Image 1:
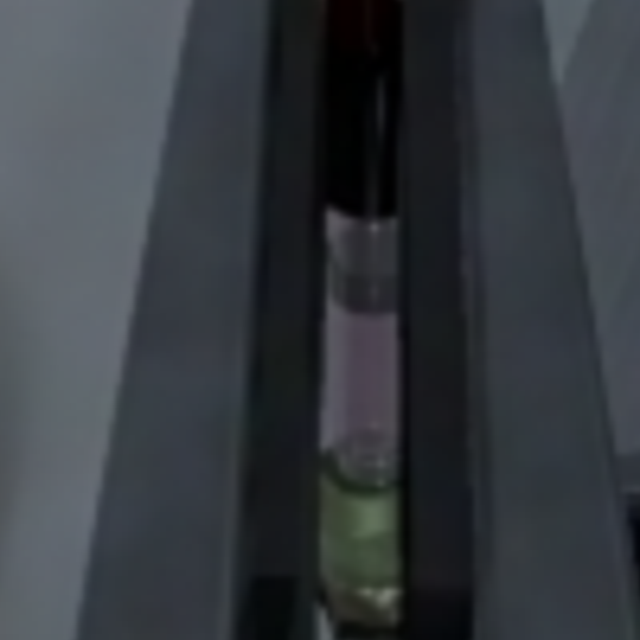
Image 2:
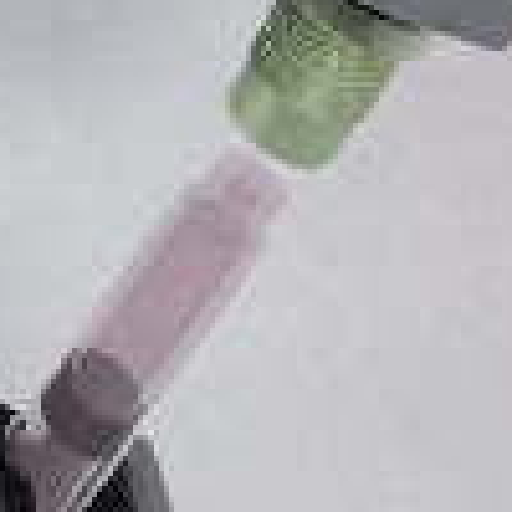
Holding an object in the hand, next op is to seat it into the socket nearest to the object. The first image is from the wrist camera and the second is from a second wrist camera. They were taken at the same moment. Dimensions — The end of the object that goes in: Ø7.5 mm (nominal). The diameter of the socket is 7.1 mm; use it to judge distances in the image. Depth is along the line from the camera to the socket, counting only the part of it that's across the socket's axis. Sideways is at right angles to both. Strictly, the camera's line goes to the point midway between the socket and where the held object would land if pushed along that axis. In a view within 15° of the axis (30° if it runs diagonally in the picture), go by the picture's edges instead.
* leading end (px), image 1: (372, 459)
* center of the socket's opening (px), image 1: (365, 463)
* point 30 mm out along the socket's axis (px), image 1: (326, 185)
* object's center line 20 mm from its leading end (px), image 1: (372, 282)
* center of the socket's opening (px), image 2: (278, 129)
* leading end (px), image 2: (254, 177)
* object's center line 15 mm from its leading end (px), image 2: (138, 338)
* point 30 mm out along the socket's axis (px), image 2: (89, 440)
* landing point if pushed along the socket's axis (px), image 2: (273, 145)
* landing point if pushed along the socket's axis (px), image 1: (375, 482)

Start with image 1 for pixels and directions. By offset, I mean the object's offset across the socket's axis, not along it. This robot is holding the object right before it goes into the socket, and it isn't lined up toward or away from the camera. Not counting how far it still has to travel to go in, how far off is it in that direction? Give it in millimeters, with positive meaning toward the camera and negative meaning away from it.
+2.3 mm

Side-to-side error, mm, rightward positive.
0.6 mm

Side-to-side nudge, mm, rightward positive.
-0.6 mm

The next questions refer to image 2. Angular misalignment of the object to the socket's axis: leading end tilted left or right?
right

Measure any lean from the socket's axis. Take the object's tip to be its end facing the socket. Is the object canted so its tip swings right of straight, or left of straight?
Right
